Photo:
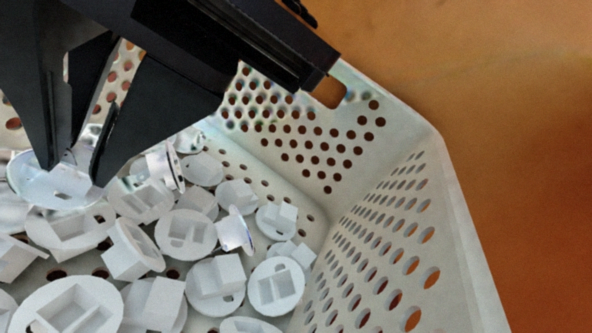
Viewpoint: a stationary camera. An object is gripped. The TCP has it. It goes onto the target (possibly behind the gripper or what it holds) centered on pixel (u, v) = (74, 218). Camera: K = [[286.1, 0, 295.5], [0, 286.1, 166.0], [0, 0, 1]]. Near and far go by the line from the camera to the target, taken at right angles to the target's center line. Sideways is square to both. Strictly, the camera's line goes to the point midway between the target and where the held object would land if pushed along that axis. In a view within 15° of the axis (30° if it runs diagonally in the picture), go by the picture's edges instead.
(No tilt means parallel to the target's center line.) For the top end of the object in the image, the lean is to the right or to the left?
right

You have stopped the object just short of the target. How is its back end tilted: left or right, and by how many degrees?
Right, 12°

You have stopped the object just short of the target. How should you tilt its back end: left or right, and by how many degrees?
Left, 12°

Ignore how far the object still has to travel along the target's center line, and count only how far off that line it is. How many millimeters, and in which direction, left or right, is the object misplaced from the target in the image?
6.5 mm, left

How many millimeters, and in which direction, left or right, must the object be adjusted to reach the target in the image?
6.5 mm, right

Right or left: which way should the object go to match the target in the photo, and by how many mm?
Right, 6.5 mm
